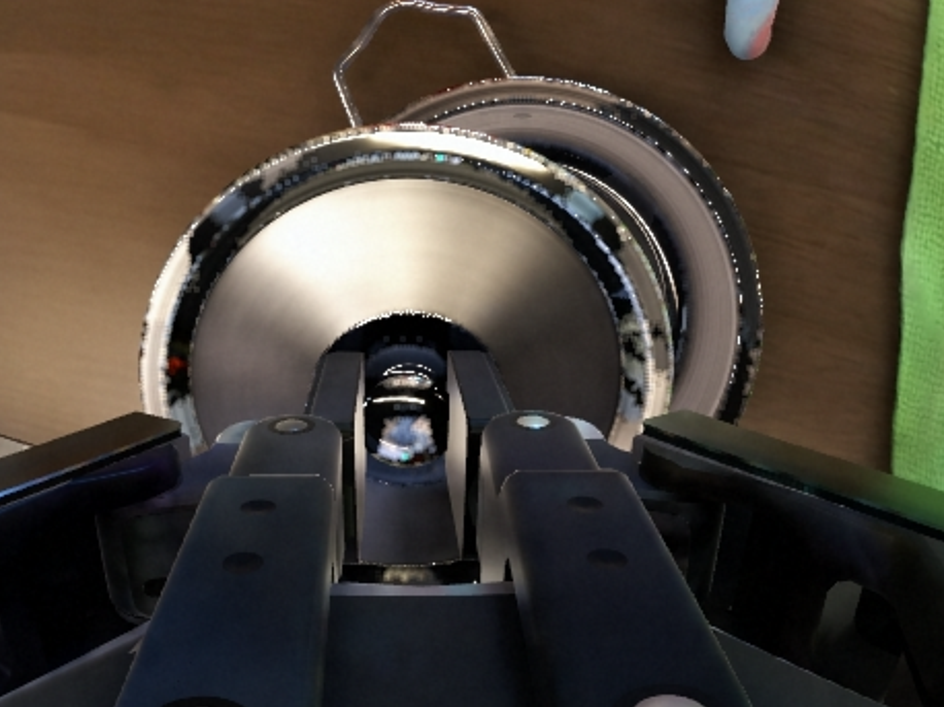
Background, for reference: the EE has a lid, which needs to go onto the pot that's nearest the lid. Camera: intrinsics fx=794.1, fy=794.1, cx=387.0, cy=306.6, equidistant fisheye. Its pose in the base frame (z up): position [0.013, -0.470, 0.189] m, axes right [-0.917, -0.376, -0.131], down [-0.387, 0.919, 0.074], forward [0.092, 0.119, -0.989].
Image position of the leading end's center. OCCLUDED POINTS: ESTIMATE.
(406, 393)

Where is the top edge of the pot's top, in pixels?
(523, 73)

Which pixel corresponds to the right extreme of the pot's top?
(765, 327)

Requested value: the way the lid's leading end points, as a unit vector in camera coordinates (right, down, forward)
[0.01, -0.35, 0.94]

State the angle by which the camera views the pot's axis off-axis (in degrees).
6.0°

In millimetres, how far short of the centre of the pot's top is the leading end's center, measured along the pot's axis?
Can't tell exactly from nearly end-on: probably 5 to 22 mm. A look from the side would help.

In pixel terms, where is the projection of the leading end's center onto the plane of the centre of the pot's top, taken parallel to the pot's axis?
(414, 380)

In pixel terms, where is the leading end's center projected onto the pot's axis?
(527, 333)

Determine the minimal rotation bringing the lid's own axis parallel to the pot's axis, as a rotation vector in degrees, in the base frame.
[13, 12, 0]

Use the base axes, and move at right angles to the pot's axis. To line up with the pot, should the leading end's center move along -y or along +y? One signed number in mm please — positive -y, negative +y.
18.8

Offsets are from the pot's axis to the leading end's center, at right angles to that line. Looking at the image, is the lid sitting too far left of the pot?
Yes

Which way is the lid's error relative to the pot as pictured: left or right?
Left

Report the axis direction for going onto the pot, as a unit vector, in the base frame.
[0.00, 0.00, -1.00]

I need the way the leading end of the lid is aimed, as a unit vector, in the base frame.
[0.21, -0.22, -0.95]

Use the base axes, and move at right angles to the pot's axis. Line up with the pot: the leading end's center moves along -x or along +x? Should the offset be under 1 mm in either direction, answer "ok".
-x

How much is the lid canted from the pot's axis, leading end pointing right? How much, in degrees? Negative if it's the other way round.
-6.5

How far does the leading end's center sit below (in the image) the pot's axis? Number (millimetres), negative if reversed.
11.4

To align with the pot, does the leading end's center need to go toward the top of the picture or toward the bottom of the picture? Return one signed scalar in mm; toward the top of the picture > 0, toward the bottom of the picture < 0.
11.4

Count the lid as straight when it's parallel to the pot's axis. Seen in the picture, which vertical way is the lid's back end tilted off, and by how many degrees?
Down, 16.3°

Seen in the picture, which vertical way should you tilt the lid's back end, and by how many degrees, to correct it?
Up, 16.3°
